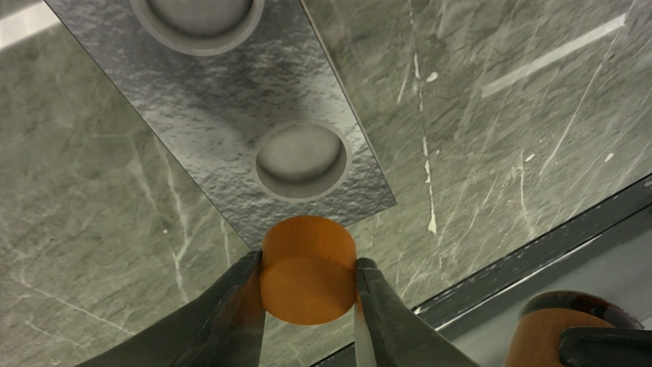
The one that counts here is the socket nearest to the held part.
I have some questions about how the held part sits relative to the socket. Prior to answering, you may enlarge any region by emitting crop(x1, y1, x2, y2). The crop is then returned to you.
crop(70, 57, 380, 367)
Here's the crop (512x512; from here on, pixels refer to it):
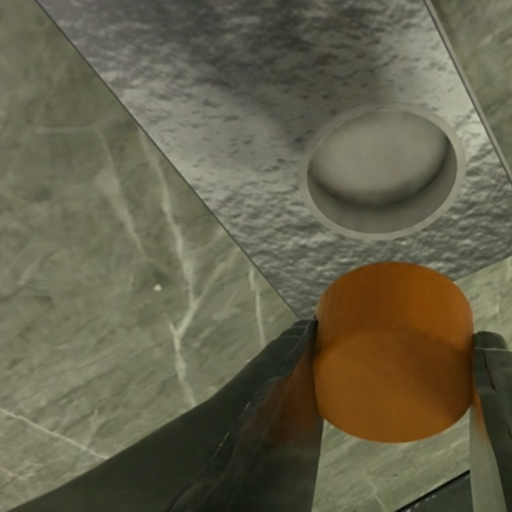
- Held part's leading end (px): x=393, y=325
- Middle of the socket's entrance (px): x=383, y=175
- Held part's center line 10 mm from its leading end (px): x=392, y=365
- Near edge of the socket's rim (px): x=370, y=111
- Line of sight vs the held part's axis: 42 degrees
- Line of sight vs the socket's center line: 36 degrees
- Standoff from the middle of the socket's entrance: 35.1 mm
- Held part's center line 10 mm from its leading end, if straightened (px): x=401, y=367
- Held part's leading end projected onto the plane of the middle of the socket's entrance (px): x=371, y=204
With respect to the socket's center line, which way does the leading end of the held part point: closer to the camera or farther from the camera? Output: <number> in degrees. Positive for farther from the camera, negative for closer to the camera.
+5
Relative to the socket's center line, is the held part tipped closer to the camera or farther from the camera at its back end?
Closer
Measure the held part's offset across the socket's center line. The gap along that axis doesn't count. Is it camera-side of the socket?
No.
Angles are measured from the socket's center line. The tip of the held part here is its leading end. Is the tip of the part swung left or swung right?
It's swung right.
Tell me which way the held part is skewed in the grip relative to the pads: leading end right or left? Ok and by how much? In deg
1 degree left
